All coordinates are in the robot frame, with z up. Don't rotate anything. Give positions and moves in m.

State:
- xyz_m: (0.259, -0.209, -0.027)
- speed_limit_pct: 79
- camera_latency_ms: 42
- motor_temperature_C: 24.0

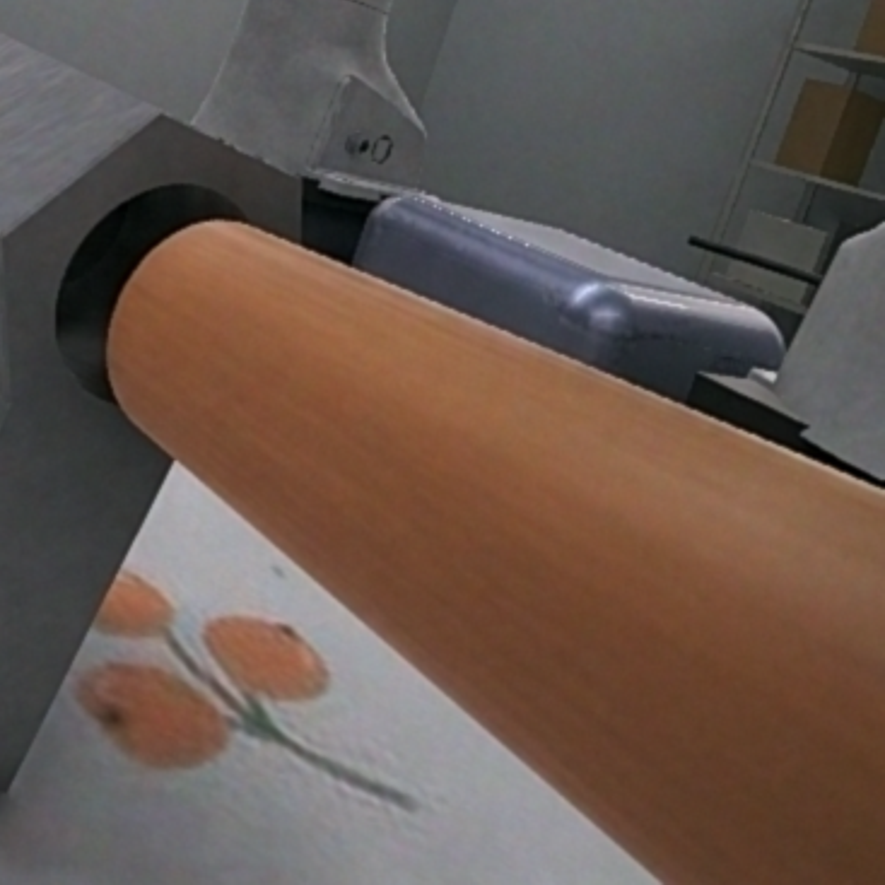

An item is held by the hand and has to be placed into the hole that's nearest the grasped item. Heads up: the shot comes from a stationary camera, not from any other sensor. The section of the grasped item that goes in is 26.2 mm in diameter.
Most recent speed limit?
79%
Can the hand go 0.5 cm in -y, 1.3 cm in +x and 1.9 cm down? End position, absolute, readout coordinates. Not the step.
(0.272, -0.214, -0.046)
